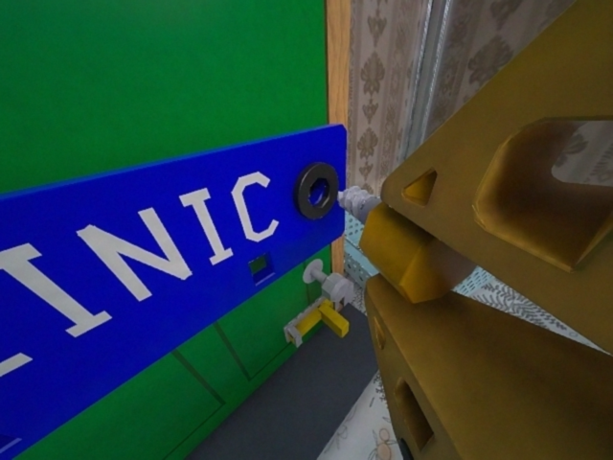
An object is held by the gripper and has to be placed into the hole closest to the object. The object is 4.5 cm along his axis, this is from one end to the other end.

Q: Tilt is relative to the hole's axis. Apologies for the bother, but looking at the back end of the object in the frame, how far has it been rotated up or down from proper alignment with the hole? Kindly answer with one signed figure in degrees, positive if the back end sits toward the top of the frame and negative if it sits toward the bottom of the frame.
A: -10°
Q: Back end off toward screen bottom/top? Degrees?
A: Toward screen bottom, 10°
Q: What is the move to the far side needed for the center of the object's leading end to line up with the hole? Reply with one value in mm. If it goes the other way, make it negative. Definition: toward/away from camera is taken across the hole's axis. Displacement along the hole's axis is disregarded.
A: -5.5
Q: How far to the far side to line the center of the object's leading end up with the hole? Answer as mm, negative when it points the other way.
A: -5.5
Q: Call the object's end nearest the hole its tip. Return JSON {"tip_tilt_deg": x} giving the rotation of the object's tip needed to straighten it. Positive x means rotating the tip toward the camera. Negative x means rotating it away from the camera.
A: {"tip_tilt_deg": 20}
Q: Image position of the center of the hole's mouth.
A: (320,192)
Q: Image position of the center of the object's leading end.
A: (347,195)
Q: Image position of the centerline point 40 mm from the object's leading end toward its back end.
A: (431,250)
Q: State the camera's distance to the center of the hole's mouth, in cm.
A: 8.3 cm
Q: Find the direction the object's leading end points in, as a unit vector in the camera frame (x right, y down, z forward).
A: [-0.33, -0.47, 0.81]
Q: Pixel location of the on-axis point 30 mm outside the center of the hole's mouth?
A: (386,215)
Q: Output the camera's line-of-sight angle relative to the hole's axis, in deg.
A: 48 deg
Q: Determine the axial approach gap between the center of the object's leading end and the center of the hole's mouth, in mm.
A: 9.3 mm
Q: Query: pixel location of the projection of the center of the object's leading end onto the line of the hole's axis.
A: (337,198)
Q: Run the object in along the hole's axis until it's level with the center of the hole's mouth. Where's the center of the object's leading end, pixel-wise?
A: (330,190)
